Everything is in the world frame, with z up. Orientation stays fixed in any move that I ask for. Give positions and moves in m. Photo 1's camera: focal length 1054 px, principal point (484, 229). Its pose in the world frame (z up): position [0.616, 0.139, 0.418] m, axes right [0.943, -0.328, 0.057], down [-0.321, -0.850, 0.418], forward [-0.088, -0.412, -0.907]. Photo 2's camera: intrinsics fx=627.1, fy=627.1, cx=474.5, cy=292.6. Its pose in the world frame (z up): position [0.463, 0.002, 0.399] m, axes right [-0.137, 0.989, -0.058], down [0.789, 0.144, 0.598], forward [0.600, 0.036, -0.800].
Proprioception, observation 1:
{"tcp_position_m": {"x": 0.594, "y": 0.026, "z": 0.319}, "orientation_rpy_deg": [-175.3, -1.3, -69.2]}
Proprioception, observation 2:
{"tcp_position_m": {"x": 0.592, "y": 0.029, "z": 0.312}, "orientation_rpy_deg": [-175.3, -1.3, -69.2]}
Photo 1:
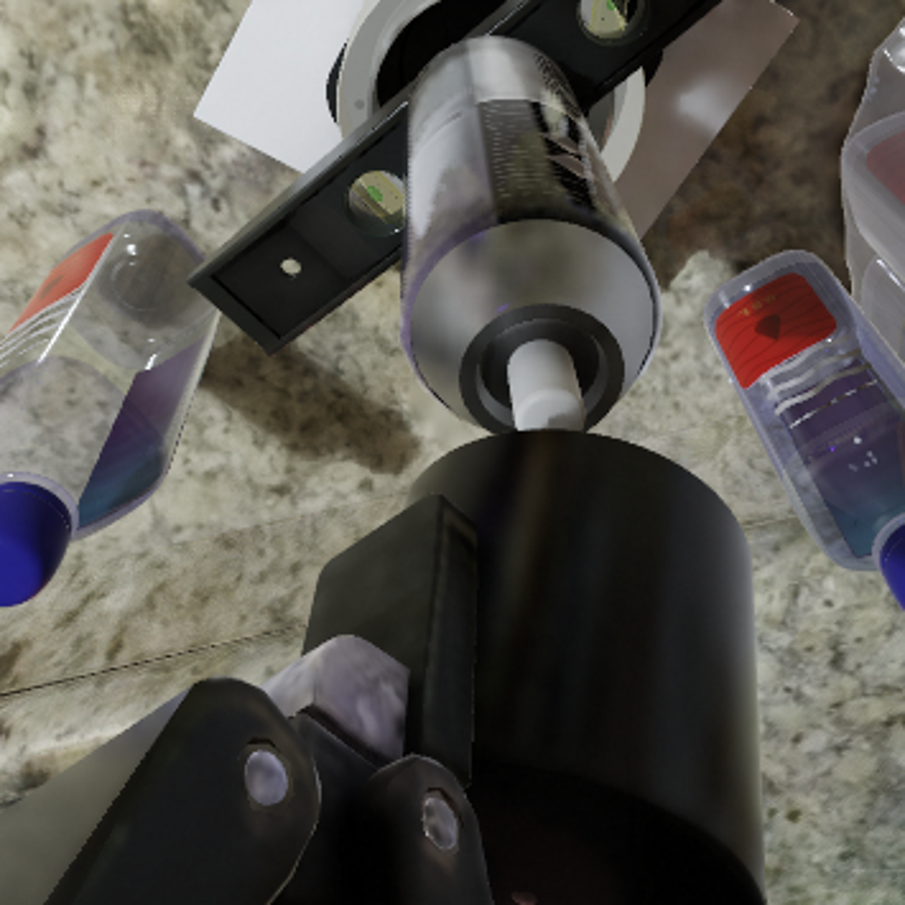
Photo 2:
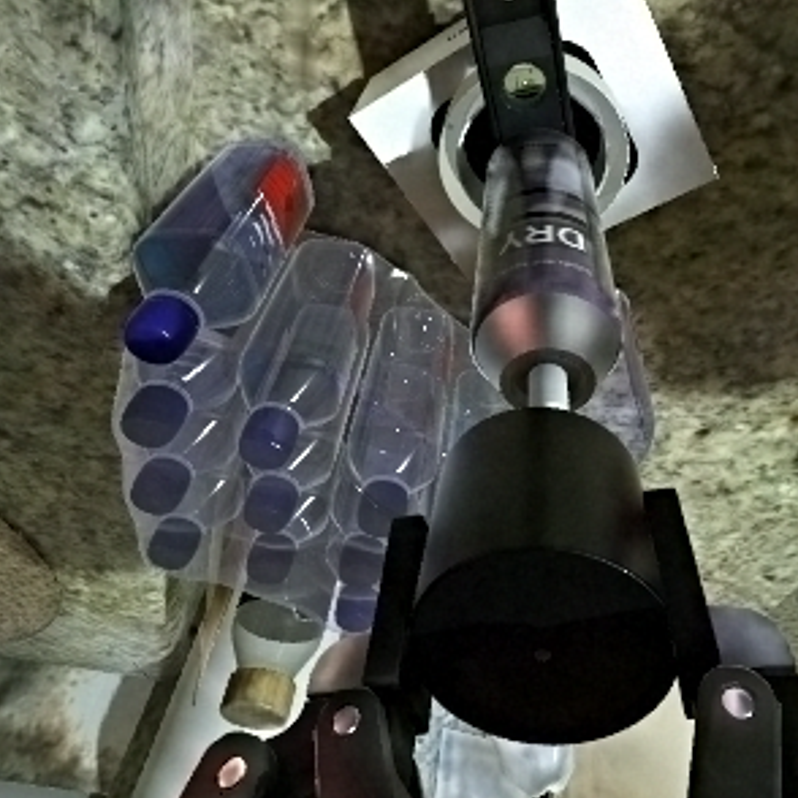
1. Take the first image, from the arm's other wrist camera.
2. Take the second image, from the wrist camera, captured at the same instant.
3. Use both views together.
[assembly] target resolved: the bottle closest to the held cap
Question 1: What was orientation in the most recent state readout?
[-175.3, -1.3, -69.2]
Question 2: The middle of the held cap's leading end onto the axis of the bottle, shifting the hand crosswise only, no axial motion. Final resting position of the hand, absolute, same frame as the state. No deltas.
{"x": 0.594, "y": 0.033, "z": 0.312}
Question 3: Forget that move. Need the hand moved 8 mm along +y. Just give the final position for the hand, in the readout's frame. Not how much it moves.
{"x": 0.592, "y": 0.037, "z": 0.312}
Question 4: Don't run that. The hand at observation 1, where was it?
{"x": 0.594, "y": 0.026, "z": 0.319}
